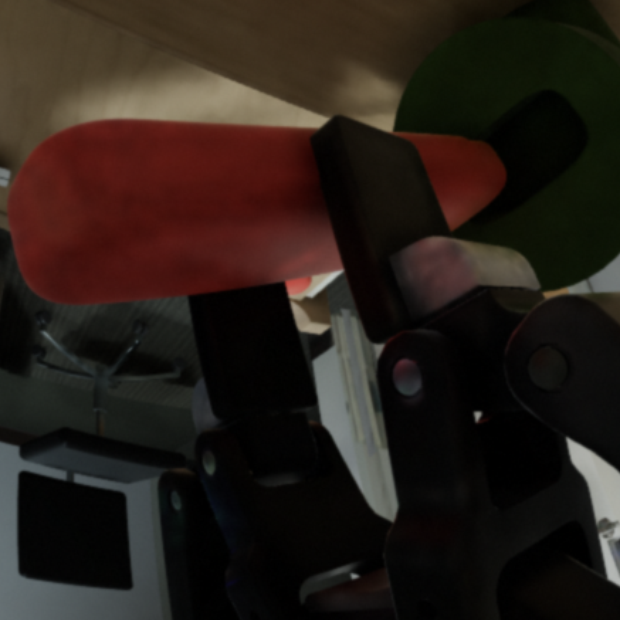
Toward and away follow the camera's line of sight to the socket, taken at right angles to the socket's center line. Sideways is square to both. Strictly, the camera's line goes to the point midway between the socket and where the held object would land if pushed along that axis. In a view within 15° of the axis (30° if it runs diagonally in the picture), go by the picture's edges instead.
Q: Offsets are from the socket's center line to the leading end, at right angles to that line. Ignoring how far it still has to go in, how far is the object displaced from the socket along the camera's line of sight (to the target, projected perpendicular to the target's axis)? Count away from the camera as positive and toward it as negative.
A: +21.1 mm
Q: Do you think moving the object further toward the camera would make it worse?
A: No
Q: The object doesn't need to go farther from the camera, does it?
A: No, it doesn't.
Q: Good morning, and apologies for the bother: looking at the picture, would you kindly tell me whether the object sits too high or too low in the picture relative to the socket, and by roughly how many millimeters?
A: Too low, by 2.1 mm
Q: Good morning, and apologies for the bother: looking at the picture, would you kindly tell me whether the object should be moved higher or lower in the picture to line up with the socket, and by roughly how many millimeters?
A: Higher, by 2.1 mm
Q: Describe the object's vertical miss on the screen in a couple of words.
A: Too far down
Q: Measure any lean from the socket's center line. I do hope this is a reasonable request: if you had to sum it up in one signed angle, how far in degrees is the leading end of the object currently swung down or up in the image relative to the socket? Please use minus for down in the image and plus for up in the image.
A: -9°
